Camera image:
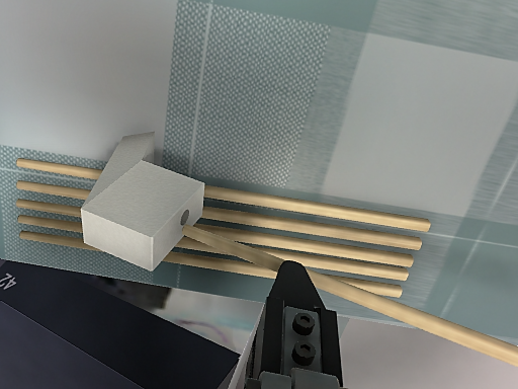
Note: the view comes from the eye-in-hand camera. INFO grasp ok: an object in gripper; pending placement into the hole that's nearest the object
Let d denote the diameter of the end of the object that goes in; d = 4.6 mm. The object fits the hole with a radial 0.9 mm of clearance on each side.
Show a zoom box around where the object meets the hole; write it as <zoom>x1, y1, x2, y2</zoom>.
<zoom>130, 170, 270, 310</zoom>
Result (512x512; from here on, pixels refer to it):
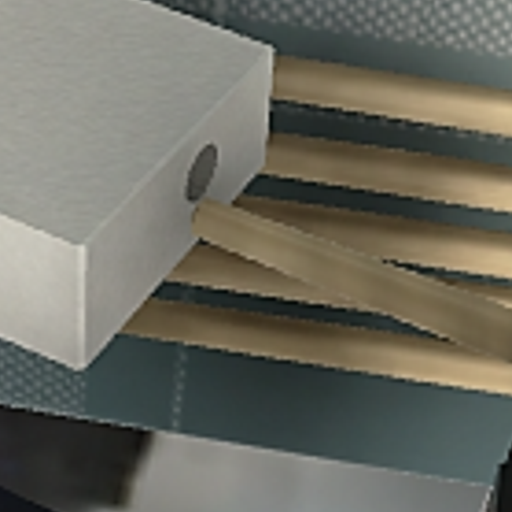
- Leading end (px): [195, 214]
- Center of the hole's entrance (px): [201, 172]
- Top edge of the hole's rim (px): [213, 143]
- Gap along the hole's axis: 2 mm
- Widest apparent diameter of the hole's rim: 64 px
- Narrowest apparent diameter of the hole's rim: 23 px
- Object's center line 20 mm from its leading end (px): [379, 285]
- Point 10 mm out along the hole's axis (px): [288, 206]

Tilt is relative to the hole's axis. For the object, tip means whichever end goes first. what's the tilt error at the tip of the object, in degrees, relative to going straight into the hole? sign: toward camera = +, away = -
+4°

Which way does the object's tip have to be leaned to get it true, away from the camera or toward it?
Away
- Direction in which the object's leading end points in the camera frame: [-0.93, -0.33, 0.17]

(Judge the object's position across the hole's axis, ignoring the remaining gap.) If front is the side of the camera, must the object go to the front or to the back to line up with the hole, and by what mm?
To the back, 3 mm.
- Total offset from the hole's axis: 5 mm
